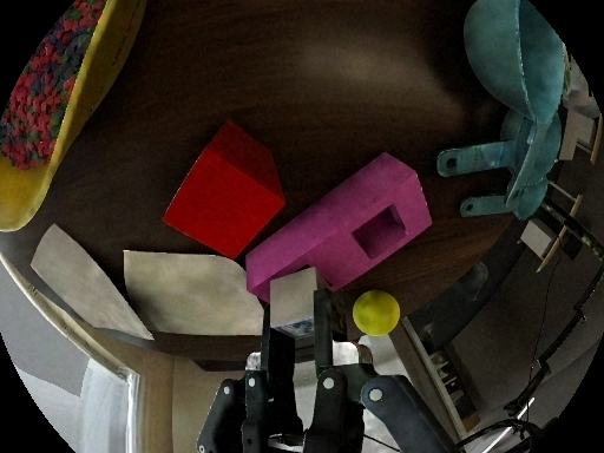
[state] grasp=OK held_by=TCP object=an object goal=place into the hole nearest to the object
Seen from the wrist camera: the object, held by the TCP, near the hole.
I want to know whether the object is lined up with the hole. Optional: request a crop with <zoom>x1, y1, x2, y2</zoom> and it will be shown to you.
<zoom>220, 200, 370, 350</zoom>
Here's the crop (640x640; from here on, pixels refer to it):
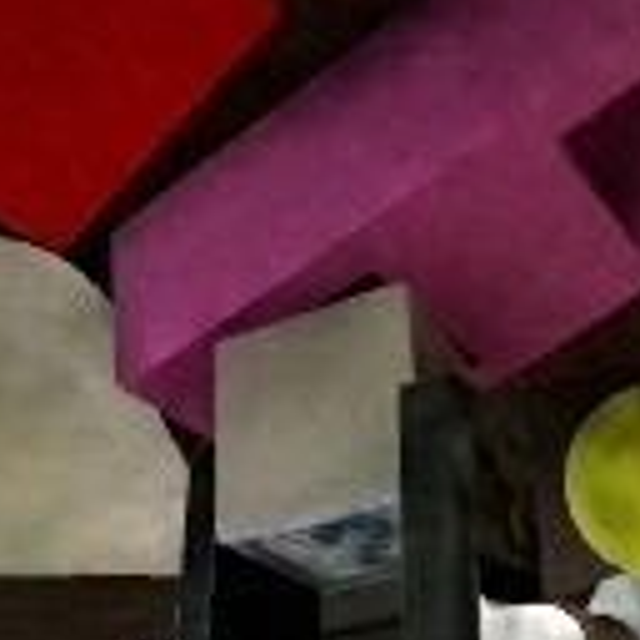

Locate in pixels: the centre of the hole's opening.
[351, 370]

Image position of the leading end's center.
[352, 358]

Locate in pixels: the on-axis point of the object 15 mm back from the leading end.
[363, 456]

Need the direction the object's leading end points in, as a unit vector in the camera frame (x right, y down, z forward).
[-0.09, -0.69, 0.72]

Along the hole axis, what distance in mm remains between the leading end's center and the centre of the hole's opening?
3.1 mm

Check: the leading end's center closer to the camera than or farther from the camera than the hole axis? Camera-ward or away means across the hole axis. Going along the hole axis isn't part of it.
closer

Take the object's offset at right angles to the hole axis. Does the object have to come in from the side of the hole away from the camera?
No

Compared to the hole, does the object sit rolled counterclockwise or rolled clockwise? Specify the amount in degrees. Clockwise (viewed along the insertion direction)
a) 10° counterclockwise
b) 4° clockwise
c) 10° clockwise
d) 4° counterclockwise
c

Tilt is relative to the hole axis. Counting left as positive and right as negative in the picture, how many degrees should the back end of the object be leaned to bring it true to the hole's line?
-7°

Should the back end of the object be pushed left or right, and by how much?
Right, 7°

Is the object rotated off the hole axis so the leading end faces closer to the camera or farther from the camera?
closer

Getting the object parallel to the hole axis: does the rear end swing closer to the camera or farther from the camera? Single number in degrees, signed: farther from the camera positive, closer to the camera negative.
-7

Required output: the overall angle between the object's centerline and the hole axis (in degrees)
10
